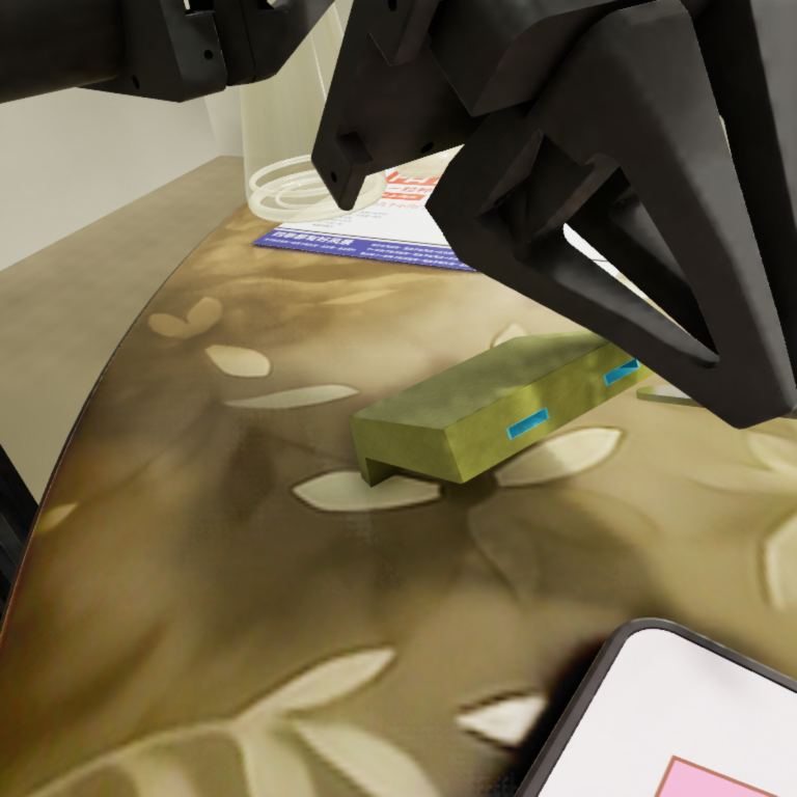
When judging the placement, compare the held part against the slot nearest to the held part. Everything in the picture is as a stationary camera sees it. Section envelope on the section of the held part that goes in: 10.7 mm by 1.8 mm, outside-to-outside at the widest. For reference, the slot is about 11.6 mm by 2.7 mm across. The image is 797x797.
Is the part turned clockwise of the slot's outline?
Yes.
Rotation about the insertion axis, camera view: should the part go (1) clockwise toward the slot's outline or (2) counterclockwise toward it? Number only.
2
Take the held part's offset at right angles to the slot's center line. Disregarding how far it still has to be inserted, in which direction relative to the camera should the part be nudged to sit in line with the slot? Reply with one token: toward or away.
toward
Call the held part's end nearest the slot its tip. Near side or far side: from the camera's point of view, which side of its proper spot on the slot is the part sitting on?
Far side
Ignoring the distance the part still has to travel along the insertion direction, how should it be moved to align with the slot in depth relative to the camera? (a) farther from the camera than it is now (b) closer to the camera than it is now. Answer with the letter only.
b
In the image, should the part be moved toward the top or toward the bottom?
Top
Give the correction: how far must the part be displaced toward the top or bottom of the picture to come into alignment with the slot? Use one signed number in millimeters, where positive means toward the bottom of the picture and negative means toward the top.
-5 mm
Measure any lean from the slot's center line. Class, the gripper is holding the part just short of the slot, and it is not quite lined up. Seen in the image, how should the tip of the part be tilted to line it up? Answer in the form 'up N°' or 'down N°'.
down 4°
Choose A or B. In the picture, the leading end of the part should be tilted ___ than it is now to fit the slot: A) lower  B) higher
A
